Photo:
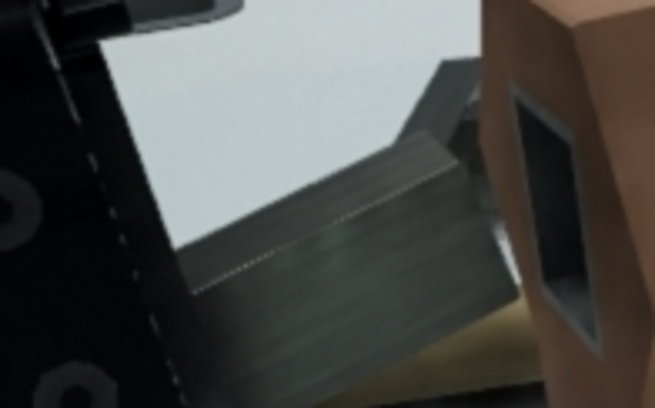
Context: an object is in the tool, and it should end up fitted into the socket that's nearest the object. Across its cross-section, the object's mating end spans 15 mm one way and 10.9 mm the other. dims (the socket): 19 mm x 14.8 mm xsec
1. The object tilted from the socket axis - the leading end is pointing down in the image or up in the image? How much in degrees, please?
up, 12°
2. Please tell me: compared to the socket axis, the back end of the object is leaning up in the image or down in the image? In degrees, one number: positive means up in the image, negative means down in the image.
-12
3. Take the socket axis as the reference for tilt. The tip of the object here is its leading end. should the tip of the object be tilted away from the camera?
yes
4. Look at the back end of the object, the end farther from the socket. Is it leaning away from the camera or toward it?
Away
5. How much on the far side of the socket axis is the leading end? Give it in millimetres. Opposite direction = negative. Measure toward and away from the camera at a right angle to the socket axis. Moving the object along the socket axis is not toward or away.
8.2
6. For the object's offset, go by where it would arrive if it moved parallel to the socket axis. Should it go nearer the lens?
Yes
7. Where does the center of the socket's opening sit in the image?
x=555, y=219
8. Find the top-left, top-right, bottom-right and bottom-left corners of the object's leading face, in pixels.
x=429, y=125, x=462, y=160, x=523, y=298, x=488, y=257
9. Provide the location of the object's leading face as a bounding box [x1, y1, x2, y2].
[429, 125, 523, 298]
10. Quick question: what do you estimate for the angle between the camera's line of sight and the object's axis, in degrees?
83°
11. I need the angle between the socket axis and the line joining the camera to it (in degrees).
75°
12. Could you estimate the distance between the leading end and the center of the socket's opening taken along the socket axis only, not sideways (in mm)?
5.1 mm
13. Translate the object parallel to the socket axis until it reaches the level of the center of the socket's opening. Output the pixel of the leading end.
x=527, y=198
